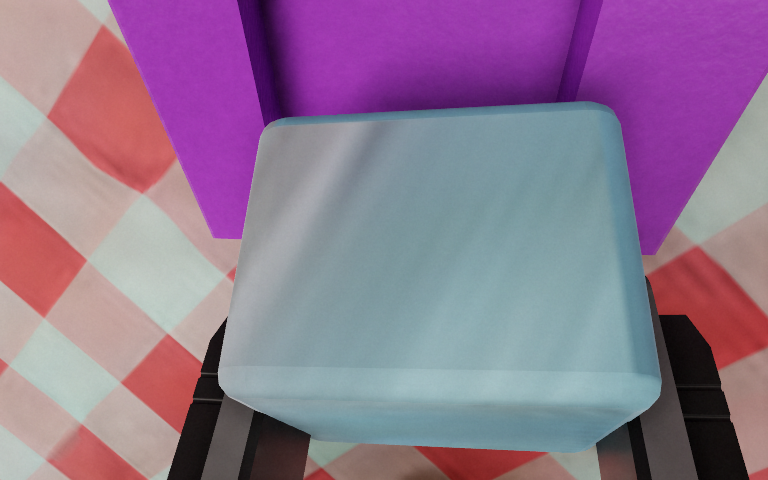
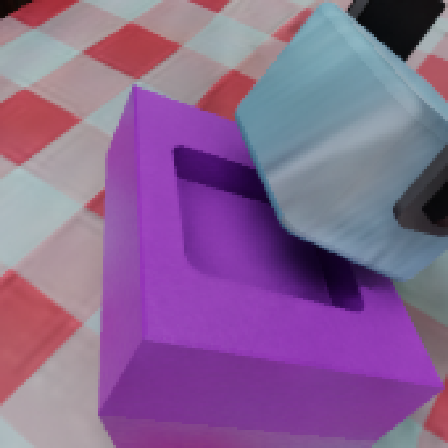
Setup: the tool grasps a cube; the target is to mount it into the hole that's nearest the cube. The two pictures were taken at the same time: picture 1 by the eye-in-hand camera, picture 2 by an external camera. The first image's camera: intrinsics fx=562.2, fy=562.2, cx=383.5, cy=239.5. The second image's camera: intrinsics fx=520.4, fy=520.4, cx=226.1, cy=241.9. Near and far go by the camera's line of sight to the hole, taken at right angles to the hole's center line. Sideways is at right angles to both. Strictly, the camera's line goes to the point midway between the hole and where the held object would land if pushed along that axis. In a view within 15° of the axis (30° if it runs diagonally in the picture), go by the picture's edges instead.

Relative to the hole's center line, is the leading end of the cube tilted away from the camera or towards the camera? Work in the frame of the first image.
Towards
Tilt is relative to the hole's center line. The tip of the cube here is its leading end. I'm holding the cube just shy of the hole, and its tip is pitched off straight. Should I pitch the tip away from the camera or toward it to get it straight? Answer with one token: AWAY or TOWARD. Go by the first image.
AWAY
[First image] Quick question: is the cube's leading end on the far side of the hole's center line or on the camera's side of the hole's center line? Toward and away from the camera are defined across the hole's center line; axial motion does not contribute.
Far side
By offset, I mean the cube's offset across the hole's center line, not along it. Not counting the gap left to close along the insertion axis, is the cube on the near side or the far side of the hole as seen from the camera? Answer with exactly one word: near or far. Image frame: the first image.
far
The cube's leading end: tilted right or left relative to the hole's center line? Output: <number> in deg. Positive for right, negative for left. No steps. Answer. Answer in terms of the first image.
-0.4
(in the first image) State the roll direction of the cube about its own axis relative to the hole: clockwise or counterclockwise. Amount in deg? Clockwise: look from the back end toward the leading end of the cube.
Counterclockwise, 6.3 degrees
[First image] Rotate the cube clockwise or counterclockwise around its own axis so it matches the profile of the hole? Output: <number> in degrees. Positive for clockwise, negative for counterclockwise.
6.3
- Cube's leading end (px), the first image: [439, 197]
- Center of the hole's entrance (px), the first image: [412, 107]
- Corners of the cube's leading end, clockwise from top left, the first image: [248, 112], [627, 90], [569, 255], [331, 258]
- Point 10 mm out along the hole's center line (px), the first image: [410, 148]
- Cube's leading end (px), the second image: [318, 199]
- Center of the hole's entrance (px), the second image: [268, 223]
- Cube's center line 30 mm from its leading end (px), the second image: [397, 121]
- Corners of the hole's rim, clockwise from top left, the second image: [171, 140], [321, 189], [377, 316], [187, 274]
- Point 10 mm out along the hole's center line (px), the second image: [286, 197]
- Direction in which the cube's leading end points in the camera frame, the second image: [-0.60, 0.64, 0.48]
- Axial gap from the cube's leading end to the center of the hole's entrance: 9.2 mm
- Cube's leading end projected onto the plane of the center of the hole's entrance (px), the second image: [301, 221]
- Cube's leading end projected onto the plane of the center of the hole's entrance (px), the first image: [440, 161]
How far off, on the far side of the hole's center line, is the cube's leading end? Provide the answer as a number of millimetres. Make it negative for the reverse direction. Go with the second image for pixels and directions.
11.5
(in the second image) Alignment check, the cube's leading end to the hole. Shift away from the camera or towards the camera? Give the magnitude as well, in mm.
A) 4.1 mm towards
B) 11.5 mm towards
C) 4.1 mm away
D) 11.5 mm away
B
